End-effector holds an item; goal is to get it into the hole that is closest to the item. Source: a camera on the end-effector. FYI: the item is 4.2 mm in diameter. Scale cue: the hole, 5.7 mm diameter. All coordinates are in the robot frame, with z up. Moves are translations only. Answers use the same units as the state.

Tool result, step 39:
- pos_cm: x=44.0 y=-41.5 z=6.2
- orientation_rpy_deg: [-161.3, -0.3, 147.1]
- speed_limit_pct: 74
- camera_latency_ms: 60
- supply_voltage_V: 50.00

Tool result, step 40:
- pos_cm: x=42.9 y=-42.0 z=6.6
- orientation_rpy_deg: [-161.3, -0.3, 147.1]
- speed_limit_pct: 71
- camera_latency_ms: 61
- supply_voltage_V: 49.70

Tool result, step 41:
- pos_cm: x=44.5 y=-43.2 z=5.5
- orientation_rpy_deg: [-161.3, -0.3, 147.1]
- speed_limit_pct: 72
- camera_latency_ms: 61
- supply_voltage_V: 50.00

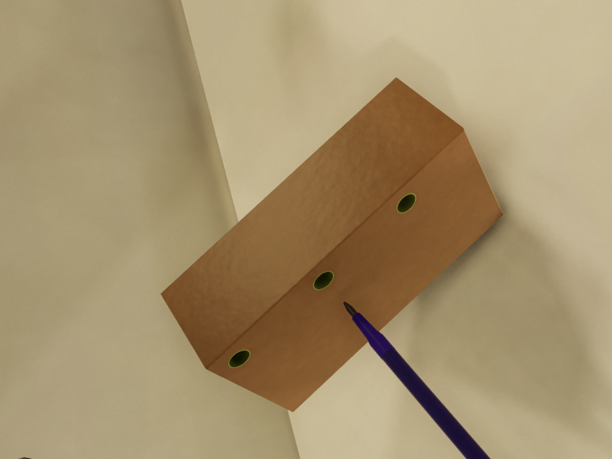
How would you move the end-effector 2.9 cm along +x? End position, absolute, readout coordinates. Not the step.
x=47.4 y=-43.2 z=5.5
